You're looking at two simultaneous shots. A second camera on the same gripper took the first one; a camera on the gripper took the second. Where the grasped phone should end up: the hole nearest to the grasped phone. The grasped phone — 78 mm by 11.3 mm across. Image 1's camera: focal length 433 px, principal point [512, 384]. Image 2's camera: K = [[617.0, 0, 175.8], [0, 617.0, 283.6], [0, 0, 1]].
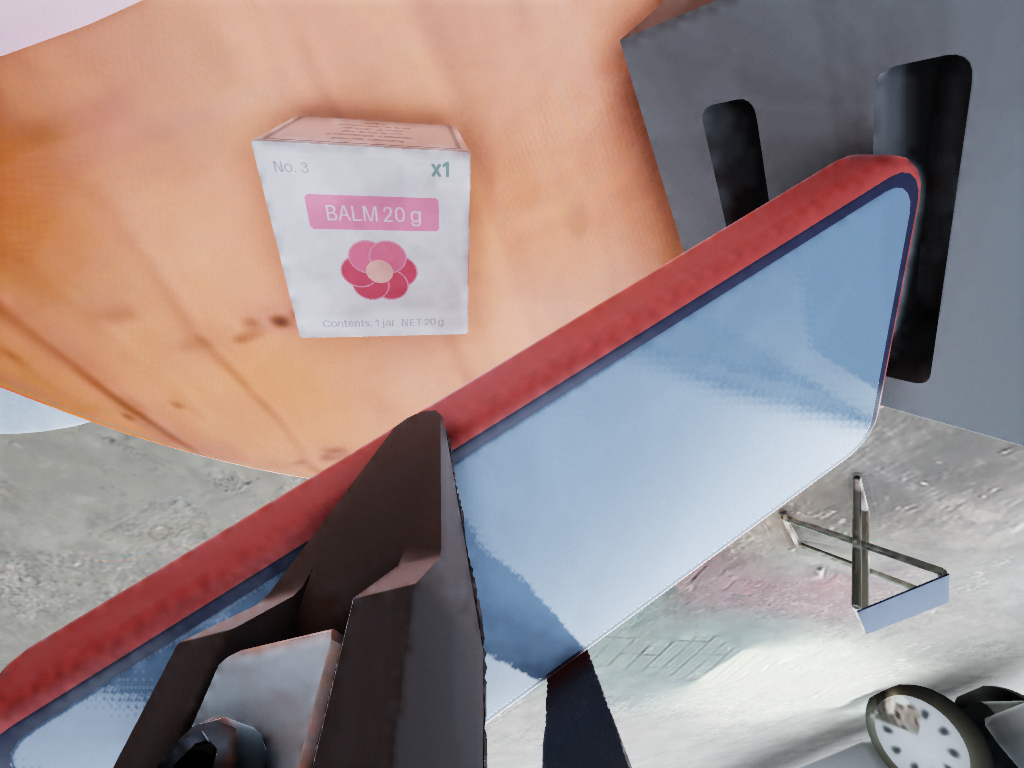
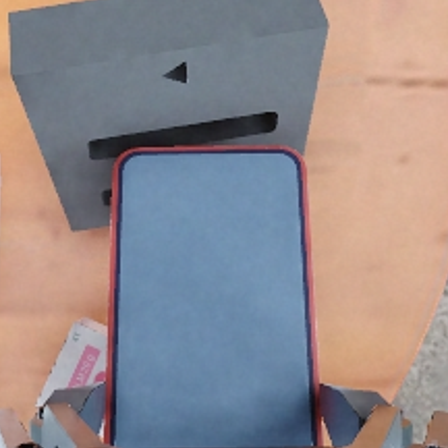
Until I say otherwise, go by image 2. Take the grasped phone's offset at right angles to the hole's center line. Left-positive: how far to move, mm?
9.2 mm

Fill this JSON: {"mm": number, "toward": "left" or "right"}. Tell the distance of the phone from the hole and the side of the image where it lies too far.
{"mm": 9.2, "toward": "right"}

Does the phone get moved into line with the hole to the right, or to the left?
left

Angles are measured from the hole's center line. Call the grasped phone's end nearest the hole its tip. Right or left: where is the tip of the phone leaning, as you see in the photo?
right

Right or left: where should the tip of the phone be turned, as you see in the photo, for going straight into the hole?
left

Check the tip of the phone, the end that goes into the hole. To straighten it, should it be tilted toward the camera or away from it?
Away from it

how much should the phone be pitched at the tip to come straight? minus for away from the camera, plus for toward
-10.5°

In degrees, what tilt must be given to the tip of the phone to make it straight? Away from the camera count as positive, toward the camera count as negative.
+10.5°

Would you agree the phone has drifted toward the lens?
No

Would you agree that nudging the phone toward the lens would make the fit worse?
No

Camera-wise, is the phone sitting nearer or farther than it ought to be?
farther
